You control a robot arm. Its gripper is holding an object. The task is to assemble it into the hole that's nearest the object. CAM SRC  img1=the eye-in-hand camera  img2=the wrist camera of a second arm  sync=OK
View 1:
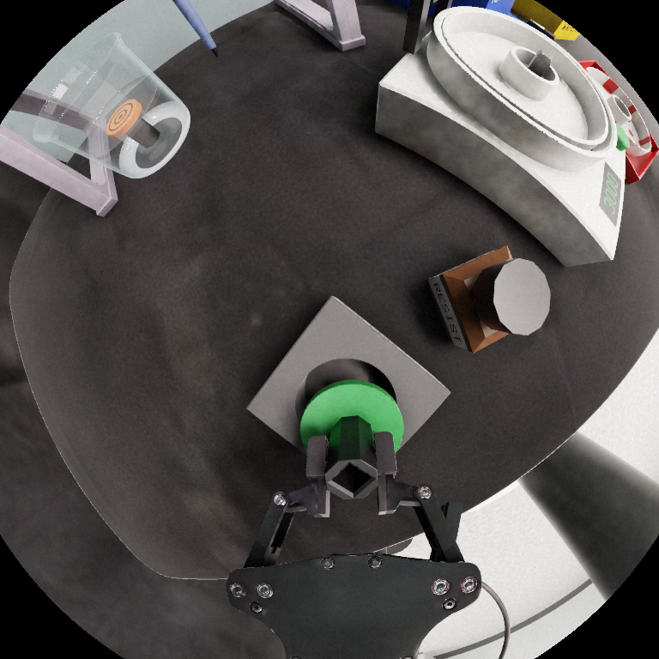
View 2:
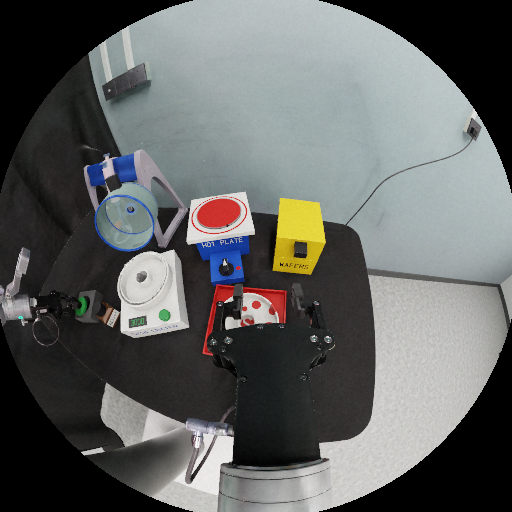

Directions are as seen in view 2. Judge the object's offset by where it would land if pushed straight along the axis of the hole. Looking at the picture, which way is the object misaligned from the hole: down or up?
Down
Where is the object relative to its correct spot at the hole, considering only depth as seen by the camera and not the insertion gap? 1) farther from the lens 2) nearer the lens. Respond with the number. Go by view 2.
1
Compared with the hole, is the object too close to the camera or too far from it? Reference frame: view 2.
Too far
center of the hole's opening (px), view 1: [345, 408]
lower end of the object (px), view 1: [351, 426]
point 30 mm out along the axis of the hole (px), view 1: [343, 433]
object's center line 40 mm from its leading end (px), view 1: [351, 469]
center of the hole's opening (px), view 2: [84, 304]
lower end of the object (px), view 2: [81, 306]
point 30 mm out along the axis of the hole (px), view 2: [77, 300]
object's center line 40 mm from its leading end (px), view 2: [72, 300]
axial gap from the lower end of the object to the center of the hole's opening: 4.3 mm
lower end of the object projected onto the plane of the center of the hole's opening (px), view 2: [82, 307]
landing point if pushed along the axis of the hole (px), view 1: [352, 423]
